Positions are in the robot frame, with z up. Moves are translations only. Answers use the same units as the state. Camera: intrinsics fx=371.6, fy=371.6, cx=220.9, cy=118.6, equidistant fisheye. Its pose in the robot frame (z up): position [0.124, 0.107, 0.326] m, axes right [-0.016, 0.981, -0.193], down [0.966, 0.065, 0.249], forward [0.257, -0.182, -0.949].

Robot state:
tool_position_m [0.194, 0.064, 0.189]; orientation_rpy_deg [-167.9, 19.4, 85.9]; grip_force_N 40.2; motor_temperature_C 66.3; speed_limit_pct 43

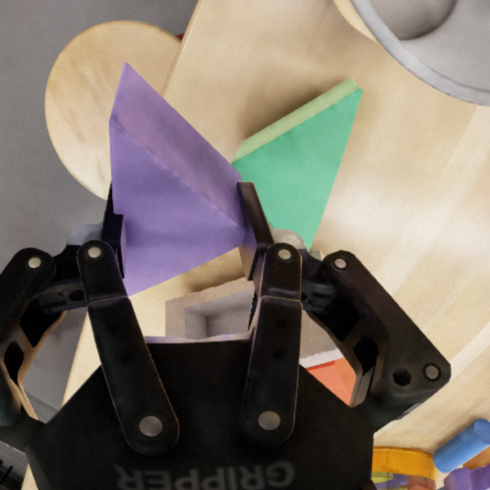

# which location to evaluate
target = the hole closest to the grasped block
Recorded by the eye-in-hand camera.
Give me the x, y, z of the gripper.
[0.194, 0.064, 0.189]
